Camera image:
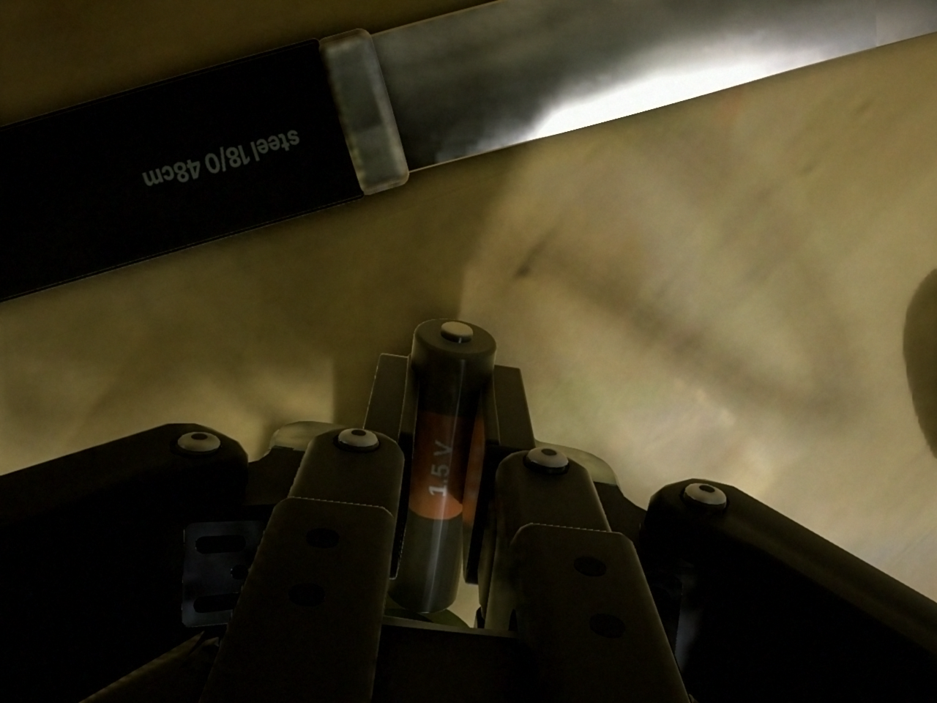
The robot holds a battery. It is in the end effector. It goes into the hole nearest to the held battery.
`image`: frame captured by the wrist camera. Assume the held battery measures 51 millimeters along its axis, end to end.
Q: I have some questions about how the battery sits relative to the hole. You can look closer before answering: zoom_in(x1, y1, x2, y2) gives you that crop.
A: zoom_in(210, 203, 710, 703)
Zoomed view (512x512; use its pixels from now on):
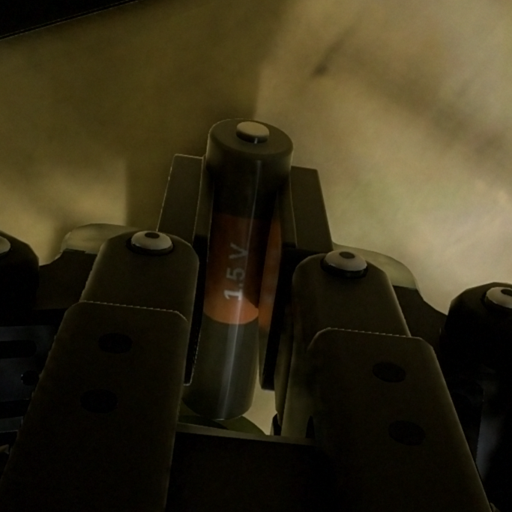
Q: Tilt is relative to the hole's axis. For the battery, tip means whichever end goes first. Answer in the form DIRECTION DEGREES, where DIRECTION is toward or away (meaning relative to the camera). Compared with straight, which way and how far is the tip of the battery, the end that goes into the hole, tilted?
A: away 8
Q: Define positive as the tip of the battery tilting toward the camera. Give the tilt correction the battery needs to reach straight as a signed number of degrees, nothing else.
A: 8
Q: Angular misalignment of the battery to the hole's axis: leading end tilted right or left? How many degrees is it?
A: 7° right
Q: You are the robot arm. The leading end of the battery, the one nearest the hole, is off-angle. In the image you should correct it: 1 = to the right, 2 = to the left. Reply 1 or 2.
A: 2
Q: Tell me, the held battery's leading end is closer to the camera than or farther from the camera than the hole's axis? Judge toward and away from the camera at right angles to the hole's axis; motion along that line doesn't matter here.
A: farther
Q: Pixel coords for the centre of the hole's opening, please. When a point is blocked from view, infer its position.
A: [204, 445]
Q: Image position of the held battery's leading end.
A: [215, 397]
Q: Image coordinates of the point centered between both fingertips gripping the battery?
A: [238, 219]
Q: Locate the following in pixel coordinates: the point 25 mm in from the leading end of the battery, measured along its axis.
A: [236, 275]
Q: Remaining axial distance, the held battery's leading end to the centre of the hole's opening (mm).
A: 4.8 mm
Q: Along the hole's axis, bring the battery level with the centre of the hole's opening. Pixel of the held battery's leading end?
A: [207, 420]
